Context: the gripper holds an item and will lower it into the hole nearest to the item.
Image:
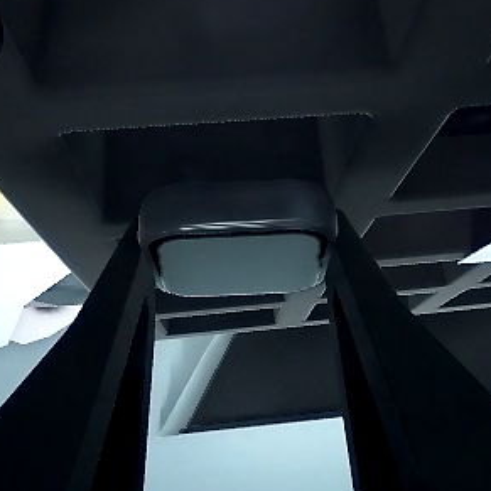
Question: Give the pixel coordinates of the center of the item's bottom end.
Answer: [238, 215]
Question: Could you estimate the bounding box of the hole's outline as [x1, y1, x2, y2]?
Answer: [53, 113, 374, 223]
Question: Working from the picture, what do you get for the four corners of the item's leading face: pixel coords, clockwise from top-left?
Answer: [145, 177], [326, 170], [310, 243], [169, 250]
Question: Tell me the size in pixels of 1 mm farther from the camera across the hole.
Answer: 1.5
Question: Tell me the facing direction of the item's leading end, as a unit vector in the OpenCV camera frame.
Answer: [-0.05, -0.86, 0.50]
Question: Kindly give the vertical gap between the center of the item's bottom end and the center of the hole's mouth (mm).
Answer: 12 mm
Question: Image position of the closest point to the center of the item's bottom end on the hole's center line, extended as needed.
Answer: [222, 230]
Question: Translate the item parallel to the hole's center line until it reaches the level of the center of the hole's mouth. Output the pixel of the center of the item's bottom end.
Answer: [234, 159]
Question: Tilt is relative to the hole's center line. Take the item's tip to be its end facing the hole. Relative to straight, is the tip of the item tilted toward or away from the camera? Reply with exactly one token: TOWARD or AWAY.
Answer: AWAY
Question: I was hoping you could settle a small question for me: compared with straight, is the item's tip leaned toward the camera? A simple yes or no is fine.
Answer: No
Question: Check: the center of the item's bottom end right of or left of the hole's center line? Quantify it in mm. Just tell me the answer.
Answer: Right, 4 mm
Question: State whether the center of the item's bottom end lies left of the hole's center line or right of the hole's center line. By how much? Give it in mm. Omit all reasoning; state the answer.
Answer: Right, 4 mm
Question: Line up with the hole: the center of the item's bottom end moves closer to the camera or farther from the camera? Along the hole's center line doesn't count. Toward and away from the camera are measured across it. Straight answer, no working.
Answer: Farther
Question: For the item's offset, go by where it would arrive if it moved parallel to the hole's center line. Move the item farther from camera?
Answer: Yes
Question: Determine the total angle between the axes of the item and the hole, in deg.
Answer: 6°
